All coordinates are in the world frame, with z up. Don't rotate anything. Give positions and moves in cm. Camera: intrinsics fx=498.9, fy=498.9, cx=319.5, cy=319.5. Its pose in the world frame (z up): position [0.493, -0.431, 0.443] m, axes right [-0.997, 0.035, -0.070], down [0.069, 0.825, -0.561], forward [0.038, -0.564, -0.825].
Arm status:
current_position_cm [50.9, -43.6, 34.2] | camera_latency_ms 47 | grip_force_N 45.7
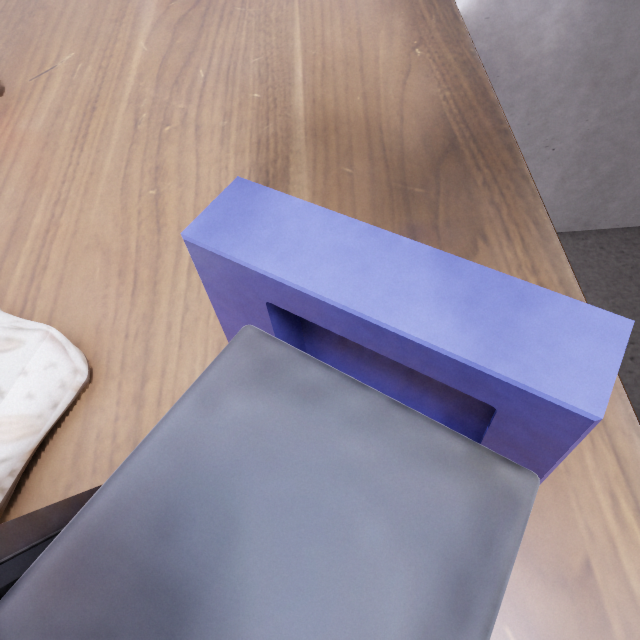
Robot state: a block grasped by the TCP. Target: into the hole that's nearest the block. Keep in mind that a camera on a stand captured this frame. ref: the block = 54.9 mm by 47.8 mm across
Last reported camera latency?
47 ms
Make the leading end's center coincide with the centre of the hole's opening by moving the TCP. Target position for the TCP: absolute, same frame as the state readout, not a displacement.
[50.6, -45.5, 32.5]
